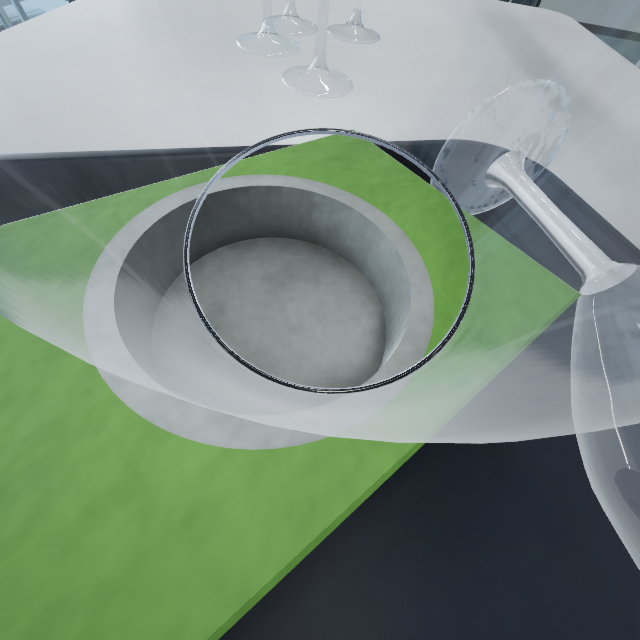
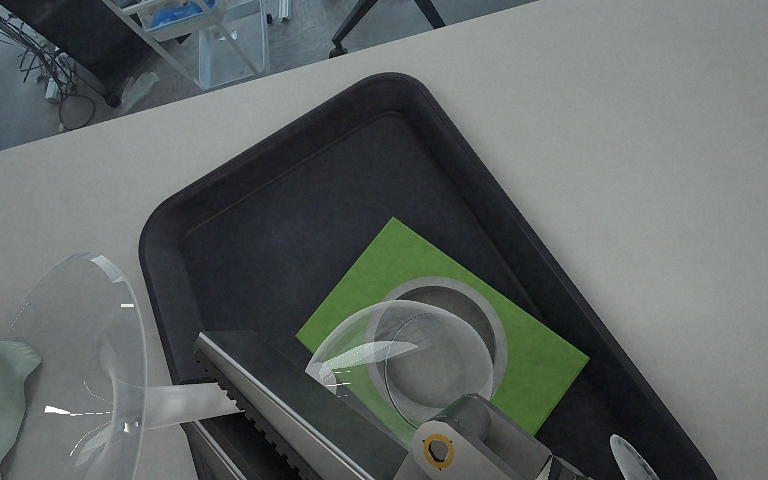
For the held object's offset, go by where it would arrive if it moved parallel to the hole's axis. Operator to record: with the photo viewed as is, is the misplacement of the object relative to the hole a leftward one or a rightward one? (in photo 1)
Rightward

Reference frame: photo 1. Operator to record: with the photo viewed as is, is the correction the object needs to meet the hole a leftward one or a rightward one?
Leftward

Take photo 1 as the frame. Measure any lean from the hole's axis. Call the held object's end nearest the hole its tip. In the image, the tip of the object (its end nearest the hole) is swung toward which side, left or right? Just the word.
right

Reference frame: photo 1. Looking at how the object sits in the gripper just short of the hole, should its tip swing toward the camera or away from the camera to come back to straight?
Its tip should swing 18° toward the camera.

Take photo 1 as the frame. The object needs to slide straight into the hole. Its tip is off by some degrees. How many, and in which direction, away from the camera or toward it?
18 degrees, away from the camera.

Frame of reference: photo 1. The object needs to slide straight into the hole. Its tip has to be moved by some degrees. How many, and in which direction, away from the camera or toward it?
18 degrees, toward the camera.

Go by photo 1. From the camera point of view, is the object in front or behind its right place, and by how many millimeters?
In front, 1.3 mm

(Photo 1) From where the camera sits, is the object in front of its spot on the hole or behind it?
in front
